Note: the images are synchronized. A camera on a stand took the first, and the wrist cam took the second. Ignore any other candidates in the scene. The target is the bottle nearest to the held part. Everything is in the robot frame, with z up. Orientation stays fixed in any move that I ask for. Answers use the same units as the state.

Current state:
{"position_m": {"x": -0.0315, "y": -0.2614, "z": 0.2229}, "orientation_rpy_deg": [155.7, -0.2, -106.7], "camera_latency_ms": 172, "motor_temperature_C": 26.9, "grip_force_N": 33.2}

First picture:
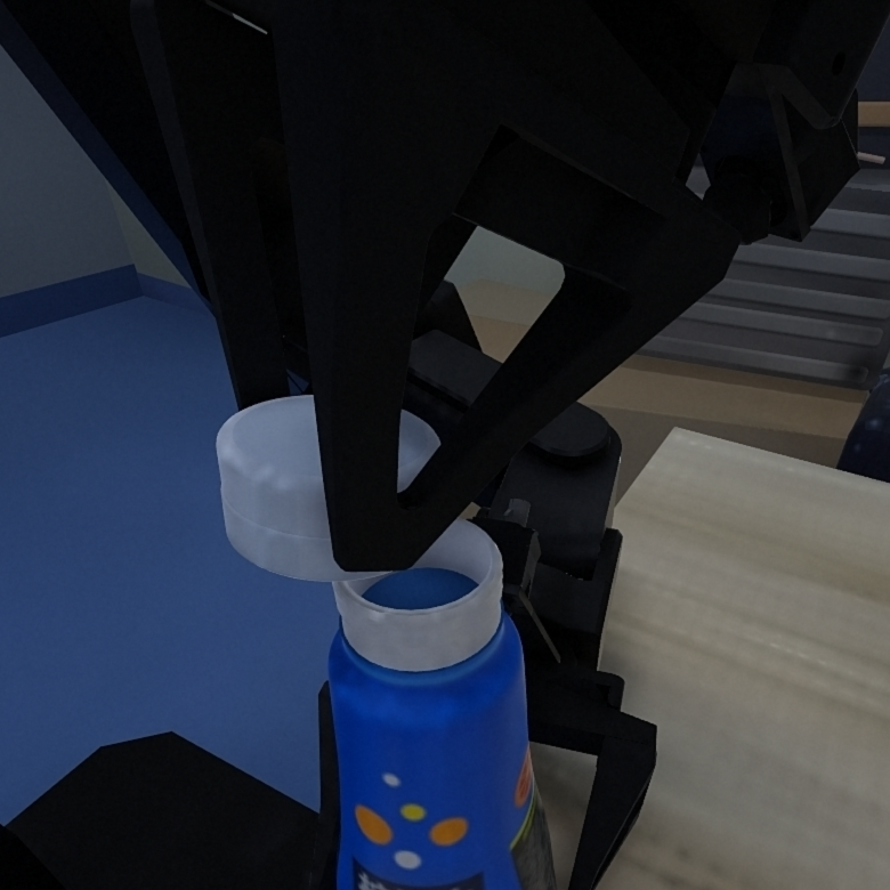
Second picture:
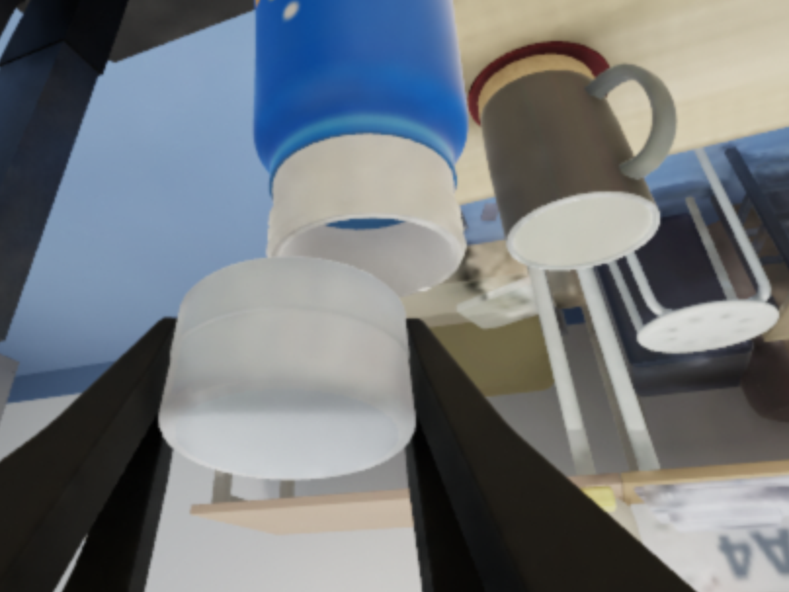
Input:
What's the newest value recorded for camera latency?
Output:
172 ms

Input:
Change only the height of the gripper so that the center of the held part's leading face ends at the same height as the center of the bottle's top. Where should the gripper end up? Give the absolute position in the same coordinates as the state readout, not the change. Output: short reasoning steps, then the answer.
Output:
Now at {"x": -0.0315, "y": -0.2614, "z": 0.2229}
Move by {"x": 0.0000, "y": 0.0000, "z": -0.0060}
x: -0.0315 + 0.0000 = -0.0315
y: -0.2614 + 0.0000 = -0.2614
z: 0.2229 - 0.0060 = 0.2169
So: {"x": -0.0315, "y": -0.2614, "z": 0.2169}
